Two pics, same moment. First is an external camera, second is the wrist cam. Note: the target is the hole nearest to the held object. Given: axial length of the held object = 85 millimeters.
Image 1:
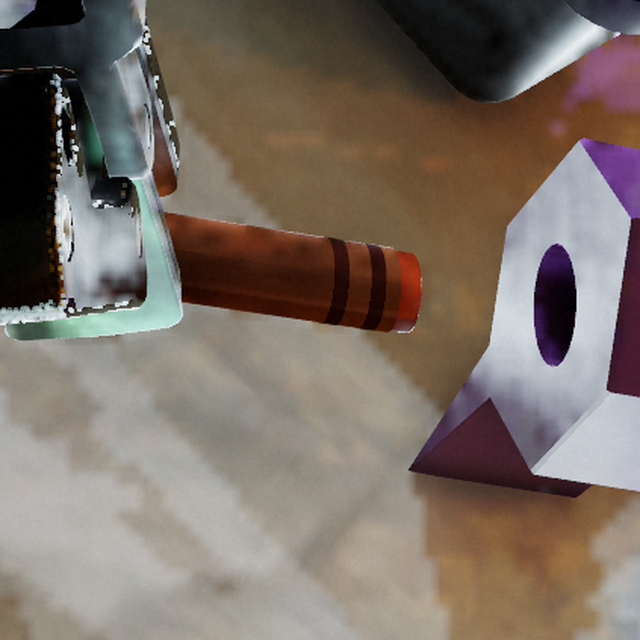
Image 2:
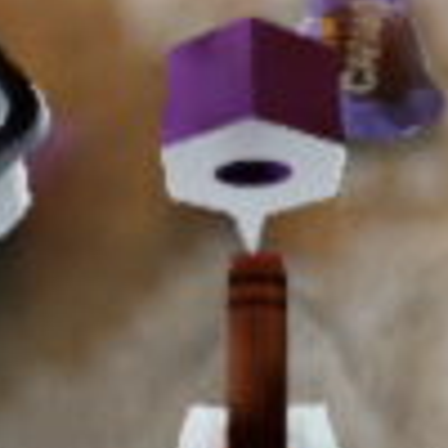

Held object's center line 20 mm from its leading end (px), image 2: [256, 349]
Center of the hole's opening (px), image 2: [253, 173]
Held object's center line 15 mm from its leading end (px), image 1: [302, 276]
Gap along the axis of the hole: 19 mm
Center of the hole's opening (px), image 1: [554, 304]
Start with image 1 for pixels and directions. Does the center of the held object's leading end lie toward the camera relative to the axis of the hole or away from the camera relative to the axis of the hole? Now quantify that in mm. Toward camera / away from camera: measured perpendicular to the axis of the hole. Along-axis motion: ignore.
2 mm away
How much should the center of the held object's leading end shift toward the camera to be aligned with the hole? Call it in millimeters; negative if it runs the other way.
2
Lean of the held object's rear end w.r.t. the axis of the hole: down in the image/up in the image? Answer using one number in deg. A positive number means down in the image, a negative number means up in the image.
1
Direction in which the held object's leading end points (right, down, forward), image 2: [0.00, -0.89, 0.46]
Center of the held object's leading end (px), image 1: [413, 293]
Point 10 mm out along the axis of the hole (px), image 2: [254, 214]
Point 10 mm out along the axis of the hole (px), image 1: [485, 292]
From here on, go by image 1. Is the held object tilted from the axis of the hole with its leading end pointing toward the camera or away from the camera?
Toward
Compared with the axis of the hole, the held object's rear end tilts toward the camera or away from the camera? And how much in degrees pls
4° away
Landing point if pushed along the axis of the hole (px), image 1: [545, 317]
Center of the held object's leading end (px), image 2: [256, 257]
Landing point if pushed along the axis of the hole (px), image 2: [254, 179]
